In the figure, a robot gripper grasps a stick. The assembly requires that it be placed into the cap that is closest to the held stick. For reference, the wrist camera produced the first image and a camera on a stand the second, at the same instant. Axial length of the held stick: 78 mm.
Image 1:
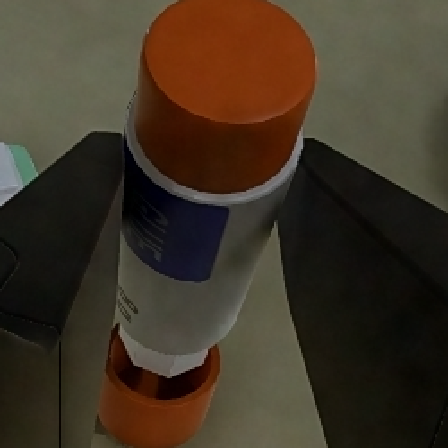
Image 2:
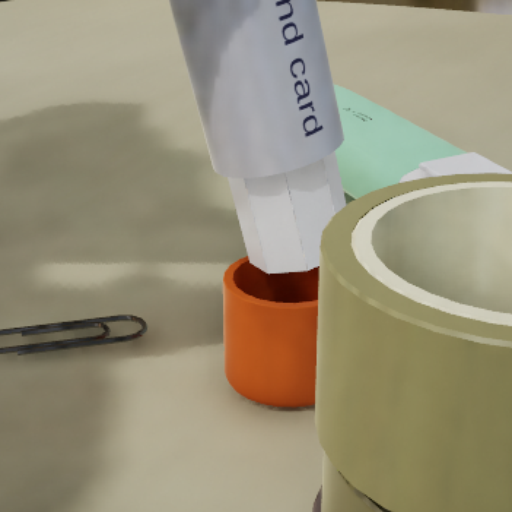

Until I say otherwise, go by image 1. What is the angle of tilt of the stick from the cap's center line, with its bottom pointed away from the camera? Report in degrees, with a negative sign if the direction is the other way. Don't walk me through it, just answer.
13.3

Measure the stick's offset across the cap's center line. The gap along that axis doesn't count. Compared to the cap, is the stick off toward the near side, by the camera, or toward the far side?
Toward the far side, 2 mm.

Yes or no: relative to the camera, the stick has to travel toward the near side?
Yes

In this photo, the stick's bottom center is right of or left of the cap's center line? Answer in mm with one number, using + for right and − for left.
0
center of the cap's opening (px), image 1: x=161, y=356
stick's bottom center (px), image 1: x=167, y=333
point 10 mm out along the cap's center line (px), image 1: x=168, y=325
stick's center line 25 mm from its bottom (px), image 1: x=181, y=274
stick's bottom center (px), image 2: x=301, y=249
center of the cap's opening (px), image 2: x=288, y=276
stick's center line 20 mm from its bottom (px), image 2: x=273, y=131
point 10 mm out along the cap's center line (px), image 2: x=289, y=219
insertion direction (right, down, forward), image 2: [0.01, 0.88, 0.47]
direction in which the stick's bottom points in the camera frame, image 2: [0.24, 0.87, 0.44]
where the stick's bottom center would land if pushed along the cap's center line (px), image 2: x=300, y=277
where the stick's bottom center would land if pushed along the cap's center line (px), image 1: x=164, y=348
